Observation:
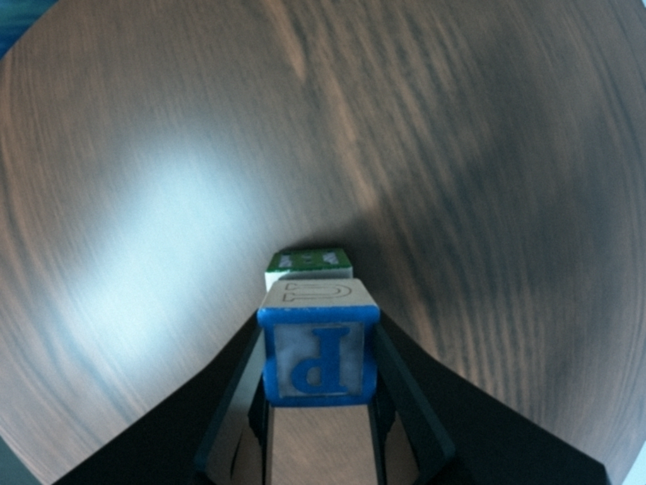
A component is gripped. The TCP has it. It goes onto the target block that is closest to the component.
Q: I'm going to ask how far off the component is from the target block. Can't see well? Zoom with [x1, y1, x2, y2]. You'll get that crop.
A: [220, 260, 400, 440]
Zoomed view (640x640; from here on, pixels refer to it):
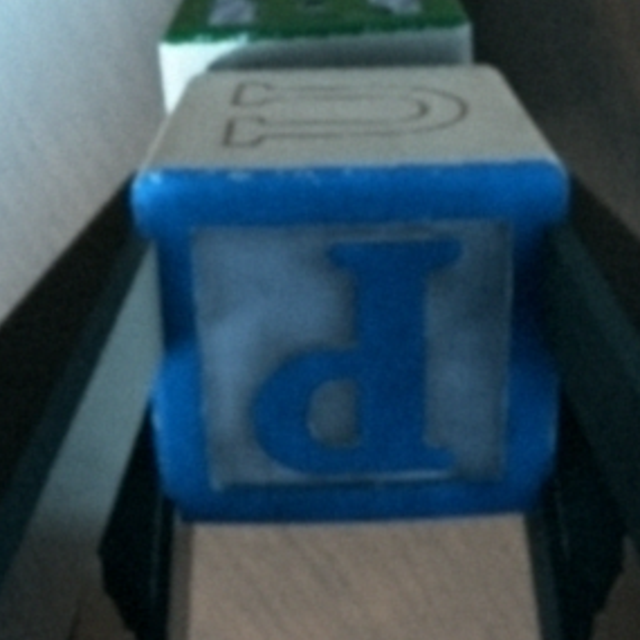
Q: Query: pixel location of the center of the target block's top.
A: (324, 175)
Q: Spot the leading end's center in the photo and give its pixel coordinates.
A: (345, 216)
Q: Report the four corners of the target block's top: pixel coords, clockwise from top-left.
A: (157, 37), (470, 16), (477, 295), (192, 314)
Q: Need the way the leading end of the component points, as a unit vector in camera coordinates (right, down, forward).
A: [-0.04, -0.11, 0.99]
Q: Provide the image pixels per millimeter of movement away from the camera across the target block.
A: 9.1
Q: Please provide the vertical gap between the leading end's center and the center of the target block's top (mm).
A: 3
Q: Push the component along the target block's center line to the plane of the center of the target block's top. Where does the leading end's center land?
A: (344, 204)
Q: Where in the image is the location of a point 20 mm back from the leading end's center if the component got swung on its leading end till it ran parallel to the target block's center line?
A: (353, 319)
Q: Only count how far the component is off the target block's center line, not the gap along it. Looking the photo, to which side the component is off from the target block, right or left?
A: Right
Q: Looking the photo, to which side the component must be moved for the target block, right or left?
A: Left
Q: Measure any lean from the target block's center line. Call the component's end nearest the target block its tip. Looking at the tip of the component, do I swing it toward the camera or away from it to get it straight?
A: Toward
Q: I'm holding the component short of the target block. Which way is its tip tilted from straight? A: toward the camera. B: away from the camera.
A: B
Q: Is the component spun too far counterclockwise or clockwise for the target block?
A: Clockwise
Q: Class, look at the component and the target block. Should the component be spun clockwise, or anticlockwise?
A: anticlockwise
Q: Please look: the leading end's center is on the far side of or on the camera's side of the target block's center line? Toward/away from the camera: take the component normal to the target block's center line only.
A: Far side
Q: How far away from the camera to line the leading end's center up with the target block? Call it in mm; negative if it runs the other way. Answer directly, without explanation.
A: -3
